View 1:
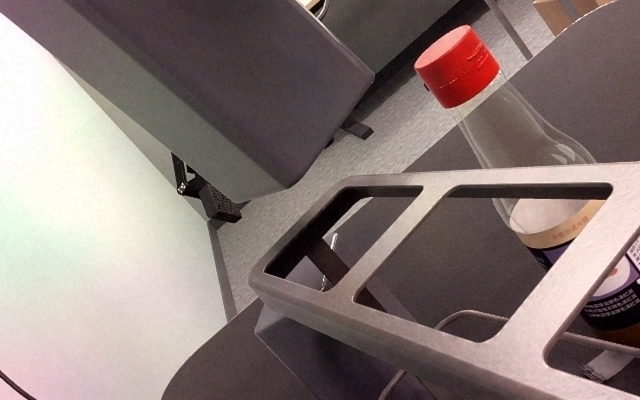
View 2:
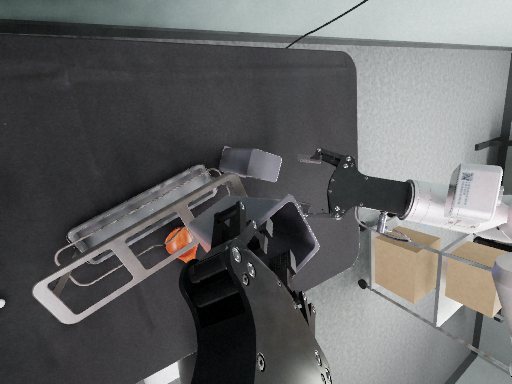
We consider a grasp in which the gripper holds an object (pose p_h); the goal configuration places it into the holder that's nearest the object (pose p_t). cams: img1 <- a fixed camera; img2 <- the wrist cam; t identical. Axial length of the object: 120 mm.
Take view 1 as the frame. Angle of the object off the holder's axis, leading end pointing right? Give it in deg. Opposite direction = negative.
8

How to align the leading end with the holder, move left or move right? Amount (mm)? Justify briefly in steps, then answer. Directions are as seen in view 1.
Leading end at (301, 144), holder at (336, 232)
Gap along the axis ≈ 33.1 mm
Pushed straight in, it lands at (367, 221)
Its miss has a component of 30.2 px right
Scale that way ≈ 3.05 px/mm
Offset = 30.2 / 3.05 = 9.9 mm
Answer: 9.9 mm left

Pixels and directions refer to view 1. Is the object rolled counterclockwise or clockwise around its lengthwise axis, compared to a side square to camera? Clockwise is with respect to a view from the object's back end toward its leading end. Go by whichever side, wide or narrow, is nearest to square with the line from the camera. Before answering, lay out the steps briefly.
Across its leading end, its midline runs from (260, 198) to (339, 94)
Square to the camera, that would run from (255, 197) to (347, 91)
So it's rolled about 21° counterclockwise
Answer: counterclockwise

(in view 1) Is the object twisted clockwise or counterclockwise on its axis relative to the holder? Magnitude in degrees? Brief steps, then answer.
Across its leading end, its midline runs from (260, 198) to (339, 94)
Matched to the holder, that would run from (258, 199) to (341, 92)
So it's rolled about 4° counterclockwise
Answer: 4° counterclockwise

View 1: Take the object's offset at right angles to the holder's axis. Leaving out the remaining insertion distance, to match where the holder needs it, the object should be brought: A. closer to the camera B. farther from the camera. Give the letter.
B

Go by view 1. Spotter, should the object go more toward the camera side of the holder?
No

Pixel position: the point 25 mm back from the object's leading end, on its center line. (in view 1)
(239, 90)

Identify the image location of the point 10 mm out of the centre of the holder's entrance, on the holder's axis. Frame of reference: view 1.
(318, 211)

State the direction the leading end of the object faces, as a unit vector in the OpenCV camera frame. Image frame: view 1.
[0.73, 0.63, 0.26]

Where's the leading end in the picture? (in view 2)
(218, 223)

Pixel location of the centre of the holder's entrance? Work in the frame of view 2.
(216, 206)

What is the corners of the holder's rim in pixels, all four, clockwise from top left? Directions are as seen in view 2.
(186, 204), (229, 179), (243, 208), (203, 234)

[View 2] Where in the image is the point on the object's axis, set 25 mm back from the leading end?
(226, 227)

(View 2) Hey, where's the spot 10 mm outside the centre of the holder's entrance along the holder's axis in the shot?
(219, 208)

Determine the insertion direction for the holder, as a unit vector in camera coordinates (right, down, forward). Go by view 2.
[-0.47, -0.16, 0.87]

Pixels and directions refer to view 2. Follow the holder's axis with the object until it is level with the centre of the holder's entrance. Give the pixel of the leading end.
(209, 216)
